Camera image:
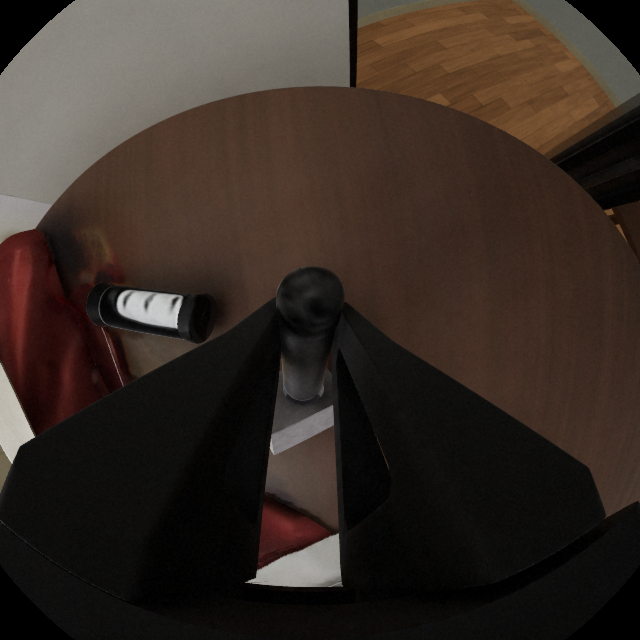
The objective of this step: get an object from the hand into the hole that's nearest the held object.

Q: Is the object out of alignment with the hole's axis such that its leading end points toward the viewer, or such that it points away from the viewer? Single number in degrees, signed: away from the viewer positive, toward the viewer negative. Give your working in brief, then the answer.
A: Leading end at (302, 386)
50 mm back along its center line: (307, 310)
If it were straight, that would be at (307, 284)
The difference has a component of 22.2 px toward the viewer
At about 2.01 px/mm, that's 22.2 / 2.01 = 11.0 mm
Its tail end leans asin(11.0 / 50) = 13° that way, so its leading end points away from the viewer
=> +13

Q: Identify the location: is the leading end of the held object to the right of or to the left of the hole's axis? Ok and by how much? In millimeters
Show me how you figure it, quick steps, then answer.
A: Leading end at (302, 386), hole at (303, 388)
Gap along the axis ≈ 1.5 mm
Pushed straight in, it lands at (302, 388)
Its miss has a component of 1.2 px to the left
Scale that way ≈ 2.36 px/mm
Offset = 1.2 / 2.36 = 0.5 mm
=> left, 0.5 mm
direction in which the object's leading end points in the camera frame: [-0.08, 0.61, 0.79]
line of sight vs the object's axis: 24°
